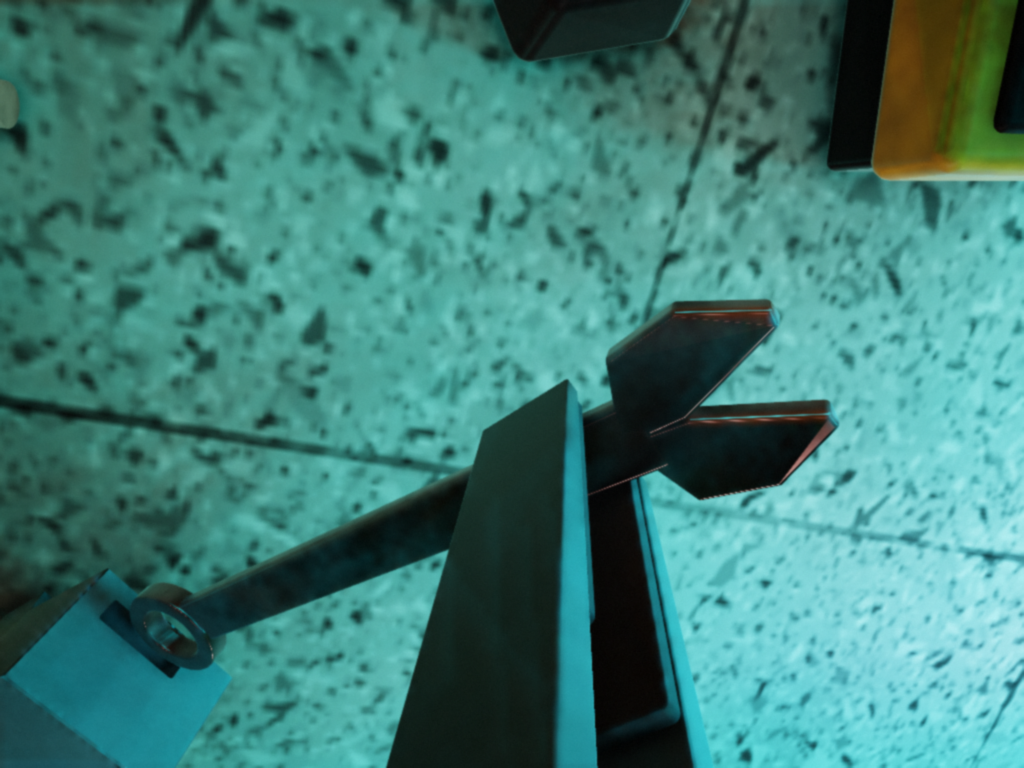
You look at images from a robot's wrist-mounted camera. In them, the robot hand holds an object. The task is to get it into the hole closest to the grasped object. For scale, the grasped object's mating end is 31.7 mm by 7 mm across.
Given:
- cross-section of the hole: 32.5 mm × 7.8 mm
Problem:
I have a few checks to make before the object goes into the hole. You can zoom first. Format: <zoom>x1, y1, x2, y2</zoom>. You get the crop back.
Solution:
<zoom>40, 368, 440, 768</zoom>
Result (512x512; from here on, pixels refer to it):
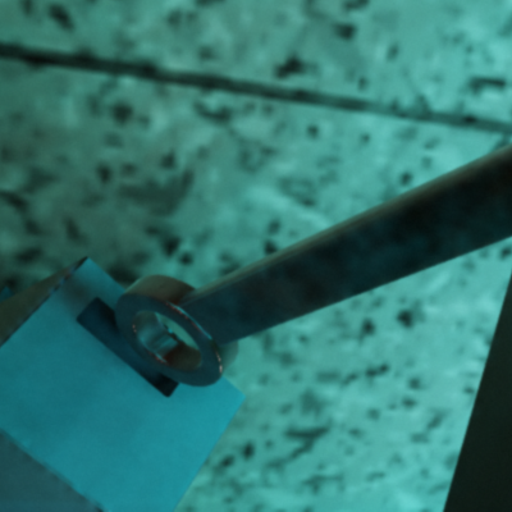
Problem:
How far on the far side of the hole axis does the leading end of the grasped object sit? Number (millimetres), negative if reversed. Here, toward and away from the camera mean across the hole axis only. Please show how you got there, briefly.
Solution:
Leading end at [146, 343], hole at [132, 347]
Gap along the axis ≈ 6.6 mm
Pushed straight in, it lands at [132, 349]
Its miss has a component of 0.7 px closer to the camera
Scale that way ≈ 3.97 px/mm
Offset = 0.7 / 3.97 = 0.2 mm
=> -0.2
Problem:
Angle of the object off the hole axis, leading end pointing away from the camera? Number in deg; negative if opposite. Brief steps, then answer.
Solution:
Leading end at [146, 343]
50 mm back along its center line: [250, 300]
If it were straight, that would be at [267, 292]
The difference has a component of 18.2 px closer to the camera
At about 3.88 px/mm, that's 18.2 / 3.88 = 4.7 mm
Its back end leans asin(4.7 / 50) = 5° that way, so its leading end points farther from the camera
=> 5
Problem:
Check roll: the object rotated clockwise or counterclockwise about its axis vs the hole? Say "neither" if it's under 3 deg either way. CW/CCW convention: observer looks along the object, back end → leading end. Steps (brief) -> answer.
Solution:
Across its leading end, its midline runs from [128, 325] to [164, 362]
Matched to the hole, that would run from [126, 327] to [166, 360]
So it's rolled about 5° clockwise
=> clockwise
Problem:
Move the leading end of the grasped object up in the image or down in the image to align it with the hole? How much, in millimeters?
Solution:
up, 0.5 mm
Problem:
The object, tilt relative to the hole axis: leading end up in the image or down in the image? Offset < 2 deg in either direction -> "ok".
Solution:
ok
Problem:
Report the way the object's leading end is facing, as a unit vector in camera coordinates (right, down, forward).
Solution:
[-0.76, 0.40, 0.51]
